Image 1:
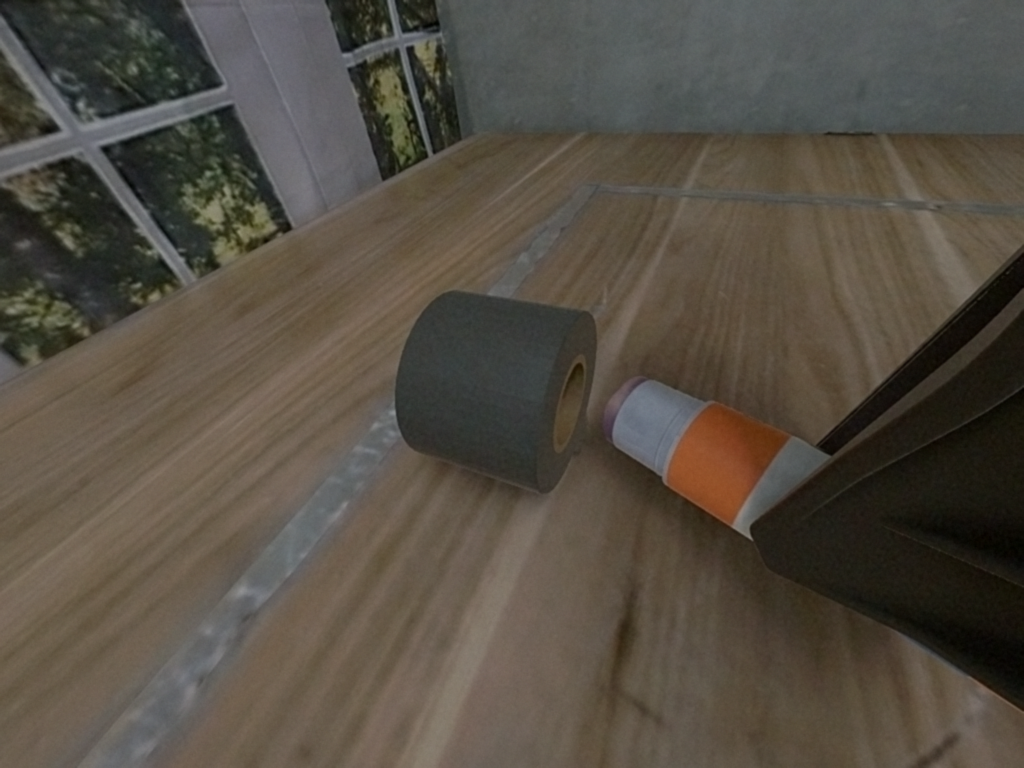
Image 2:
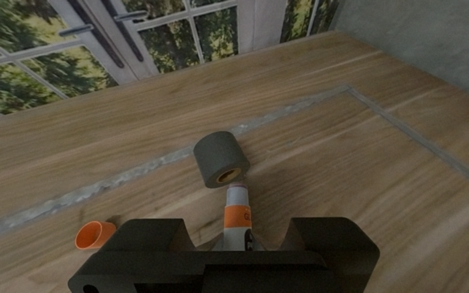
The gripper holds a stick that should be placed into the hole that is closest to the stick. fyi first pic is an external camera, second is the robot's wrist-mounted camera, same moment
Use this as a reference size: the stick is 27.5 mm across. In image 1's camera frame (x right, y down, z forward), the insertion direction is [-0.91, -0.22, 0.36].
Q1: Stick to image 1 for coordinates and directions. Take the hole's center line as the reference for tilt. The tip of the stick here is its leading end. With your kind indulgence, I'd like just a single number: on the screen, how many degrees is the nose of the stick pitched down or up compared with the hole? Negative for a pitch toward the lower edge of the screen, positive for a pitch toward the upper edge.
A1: +13.9°
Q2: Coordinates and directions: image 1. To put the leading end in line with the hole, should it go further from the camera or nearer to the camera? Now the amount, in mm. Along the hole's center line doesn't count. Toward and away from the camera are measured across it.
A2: 1.9 mm nearer
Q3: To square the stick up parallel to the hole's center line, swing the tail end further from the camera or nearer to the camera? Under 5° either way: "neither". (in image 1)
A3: Further
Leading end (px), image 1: [622, 407]
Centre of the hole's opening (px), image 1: [571, 404]
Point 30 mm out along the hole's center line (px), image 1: [664, 427]
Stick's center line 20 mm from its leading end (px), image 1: [677, 436]
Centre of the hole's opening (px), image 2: [228, 175]
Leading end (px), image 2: [237, 186]
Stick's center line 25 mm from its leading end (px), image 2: [237, 208]
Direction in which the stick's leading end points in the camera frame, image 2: [0.00, -0.79, 0.61]
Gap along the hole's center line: 16.2 mm
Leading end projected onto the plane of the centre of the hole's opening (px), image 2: [231, 174]
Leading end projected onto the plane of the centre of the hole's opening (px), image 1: [574, 395]
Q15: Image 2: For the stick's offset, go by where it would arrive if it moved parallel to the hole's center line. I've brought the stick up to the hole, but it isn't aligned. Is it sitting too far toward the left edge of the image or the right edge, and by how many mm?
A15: The right edge, 3.6 mm
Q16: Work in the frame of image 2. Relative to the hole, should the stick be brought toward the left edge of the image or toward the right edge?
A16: It should be brought toward the left edge.
